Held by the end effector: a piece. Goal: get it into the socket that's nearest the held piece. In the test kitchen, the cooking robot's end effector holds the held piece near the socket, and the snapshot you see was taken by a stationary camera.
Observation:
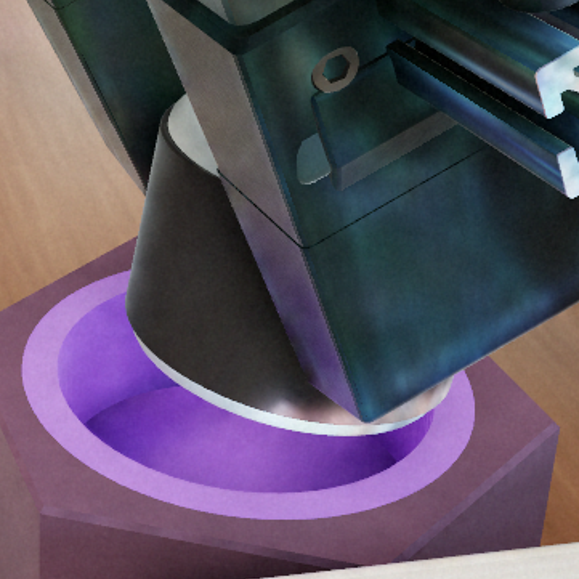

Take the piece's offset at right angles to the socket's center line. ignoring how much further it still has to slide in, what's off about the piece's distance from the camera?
it's too close

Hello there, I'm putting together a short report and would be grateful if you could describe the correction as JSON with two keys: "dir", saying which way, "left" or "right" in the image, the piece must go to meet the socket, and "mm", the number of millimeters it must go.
{"dir": "left", "mm": 3.7}

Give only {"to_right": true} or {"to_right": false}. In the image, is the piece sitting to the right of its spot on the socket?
{"to_right": true}

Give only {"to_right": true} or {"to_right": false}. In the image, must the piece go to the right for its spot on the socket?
{"to_right": false}

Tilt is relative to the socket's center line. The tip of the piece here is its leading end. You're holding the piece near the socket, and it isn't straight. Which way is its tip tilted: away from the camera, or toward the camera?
toward

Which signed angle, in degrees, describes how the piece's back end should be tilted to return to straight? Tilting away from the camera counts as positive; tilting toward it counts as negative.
-5°

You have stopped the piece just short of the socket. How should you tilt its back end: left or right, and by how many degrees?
Left, 8°

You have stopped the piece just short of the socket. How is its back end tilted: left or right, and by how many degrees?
Right, 8°
